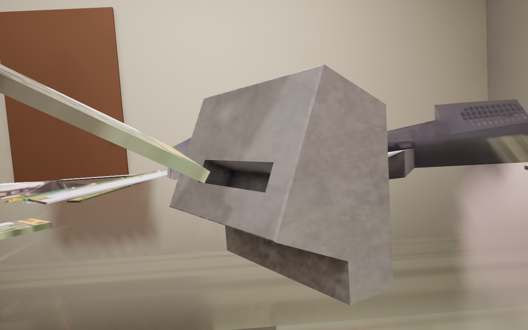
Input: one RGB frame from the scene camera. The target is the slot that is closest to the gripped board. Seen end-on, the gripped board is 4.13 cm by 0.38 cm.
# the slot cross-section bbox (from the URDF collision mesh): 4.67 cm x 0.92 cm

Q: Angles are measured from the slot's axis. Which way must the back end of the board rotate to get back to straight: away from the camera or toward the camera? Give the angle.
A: Away from the camera, 2°

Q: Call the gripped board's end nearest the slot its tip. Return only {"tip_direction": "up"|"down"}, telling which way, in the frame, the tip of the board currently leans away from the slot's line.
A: {"tip_direction": "down"}

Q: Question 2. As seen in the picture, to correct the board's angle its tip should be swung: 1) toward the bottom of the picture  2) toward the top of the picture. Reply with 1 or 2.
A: 2

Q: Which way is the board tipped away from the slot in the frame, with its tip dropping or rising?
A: dropping

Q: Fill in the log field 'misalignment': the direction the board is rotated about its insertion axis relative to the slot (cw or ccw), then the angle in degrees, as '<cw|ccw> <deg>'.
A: cw 12

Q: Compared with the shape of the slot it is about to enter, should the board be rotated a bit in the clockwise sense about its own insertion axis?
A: No

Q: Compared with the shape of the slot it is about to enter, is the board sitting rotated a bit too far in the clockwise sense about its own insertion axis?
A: Yes

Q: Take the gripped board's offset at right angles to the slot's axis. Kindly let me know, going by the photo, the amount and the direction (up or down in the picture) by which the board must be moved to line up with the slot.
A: Up, 1.4 mm

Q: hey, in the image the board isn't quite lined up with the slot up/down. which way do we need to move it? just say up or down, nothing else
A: up

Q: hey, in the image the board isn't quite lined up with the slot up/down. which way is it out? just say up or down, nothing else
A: down

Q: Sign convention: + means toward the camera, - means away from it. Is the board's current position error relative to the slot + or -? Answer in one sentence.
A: The error is -.

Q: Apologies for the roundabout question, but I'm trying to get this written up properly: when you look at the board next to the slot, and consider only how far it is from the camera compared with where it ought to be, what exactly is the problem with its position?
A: It's too far from the camera

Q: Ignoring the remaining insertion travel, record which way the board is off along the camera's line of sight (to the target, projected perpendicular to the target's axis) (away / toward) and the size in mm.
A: Away, 7.5 mm
